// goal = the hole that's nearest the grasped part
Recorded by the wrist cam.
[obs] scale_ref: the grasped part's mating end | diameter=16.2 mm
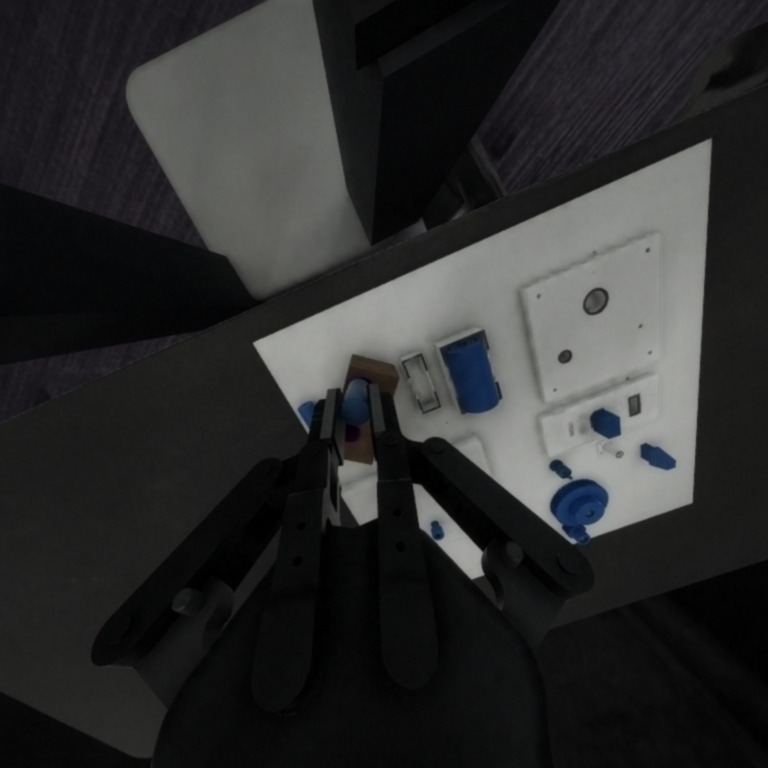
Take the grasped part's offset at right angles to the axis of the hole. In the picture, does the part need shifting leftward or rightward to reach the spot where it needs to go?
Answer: It needs shifting rightward.
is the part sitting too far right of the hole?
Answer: no
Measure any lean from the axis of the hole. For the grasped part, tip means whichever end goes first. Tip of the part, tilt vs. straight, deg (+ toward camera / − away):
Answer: -5.6°
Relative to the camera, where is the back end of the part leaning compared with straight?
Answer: Toward the camera
